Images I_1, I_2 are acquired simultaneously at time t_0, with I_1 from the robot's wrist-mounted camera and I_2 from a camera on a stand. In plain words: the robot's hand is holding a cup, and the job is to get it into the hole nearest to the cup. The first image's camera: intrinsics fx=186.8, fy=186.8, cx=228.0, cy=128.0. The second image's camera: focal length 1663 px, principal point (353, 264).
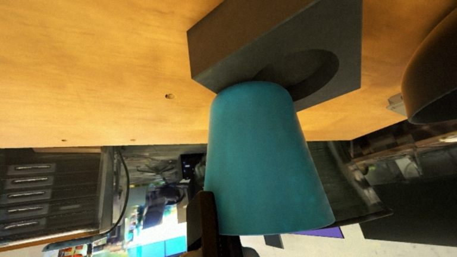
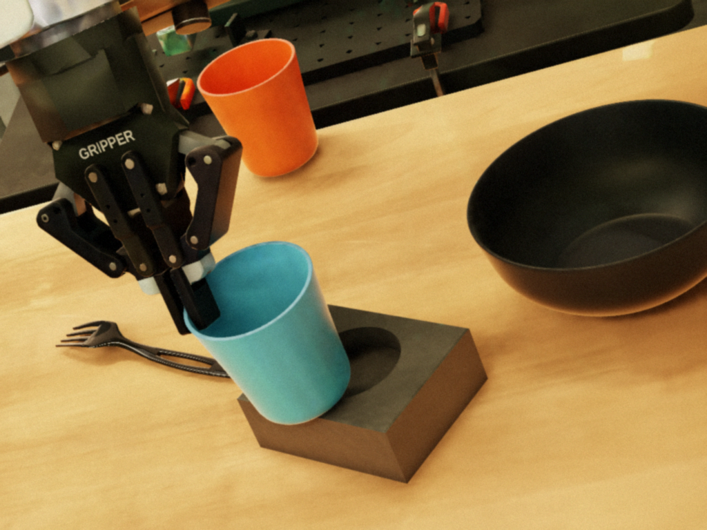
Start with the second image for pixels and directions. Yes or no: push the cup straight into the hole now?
No. Tilt the cup's tail end 4° to the right and 3° further from the camera, pivoting on its leading end. Move the cup 2.9 cm to the right and 1.2 cm further from the camera. Then push it straight in.
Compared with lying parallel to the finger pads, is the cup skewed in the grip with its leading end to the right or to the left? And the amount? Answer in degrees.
8° left
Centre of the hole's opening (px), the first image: (290, 83)
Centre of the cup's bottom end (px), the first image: (248, 99)
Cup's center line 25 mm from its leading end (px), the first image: (252, 131)
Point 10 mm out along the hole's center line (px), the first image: (294, 95)
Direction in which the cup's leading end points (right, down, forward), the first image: [-0.08, -0.94, 0.33]
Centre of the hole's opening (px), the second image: (349, 362)
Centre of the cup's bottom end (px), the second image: (306, 390)
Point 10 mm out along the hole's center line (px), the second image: (343, 349)
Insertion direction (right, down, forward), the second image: [0.32, 0.78, 0.54]
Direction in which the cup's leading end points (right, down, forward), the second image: [0.38, 0.72, 0.59]
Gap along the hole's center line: 0.3 cm
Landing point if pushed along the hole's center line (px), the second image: (308, 394)
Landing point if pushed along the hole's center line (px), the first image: (248, 96)
